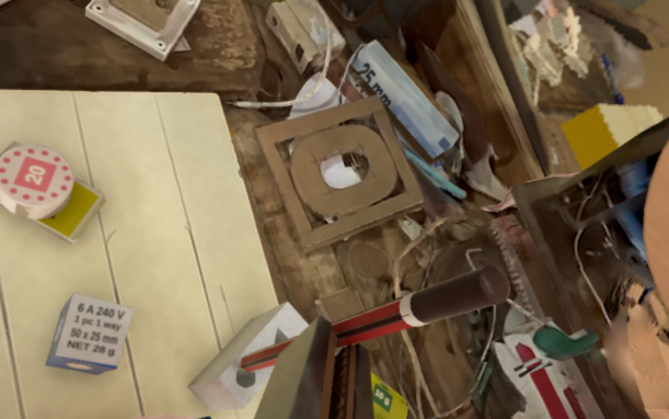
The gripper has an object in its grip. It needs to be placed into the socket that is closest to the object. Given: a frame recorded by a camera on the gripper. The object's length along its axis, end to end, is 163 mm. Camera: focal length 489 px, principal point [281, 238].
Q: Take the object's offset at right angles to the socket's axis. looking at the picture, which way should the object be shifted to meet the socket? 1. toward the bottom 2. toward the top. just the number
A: 1
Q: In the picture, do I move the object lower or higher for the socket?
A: Move it lower in the picture.
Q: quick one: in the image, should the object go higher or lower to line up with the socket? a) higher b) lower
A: b
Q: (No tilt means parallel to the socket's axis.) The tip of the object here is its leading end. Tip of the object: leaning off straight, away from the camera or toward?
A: Away
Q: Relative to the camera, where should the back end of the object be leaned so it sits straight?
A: Away from the camera
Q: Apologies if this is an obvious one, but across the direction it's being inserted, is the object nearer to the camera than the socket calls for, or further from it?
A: nearer
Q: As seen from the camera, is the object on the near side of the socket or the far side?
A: near
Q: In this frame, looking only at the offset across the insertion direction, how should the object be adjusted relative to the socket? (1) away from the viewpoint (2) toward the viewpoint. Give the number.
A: 1
